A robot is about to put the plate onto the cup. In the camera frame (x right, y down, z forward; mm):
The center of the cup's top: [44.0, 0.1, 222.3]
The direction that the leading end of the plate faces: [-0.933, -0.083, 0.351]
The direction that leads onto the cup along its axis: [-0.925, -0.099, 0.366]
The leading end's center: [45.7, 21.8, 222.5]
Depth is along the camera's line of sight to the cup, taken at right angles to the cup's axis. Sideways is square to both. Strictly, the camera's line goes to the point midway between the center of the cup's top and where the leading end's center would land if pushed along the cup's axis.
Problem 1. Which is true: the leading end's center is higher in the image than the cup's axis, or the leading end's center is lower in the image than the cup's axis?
Lower

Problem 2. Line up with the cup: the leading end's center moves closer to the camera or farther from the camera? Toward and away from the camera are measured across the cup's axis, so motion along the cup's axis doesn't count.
Closer

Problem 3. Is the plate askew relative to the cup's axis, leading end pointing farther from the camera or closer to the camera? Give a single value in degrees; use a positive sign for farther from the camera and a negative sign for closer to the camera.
-1

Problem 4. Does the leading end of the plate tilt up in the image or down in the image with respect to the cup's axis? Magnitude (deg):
1° down
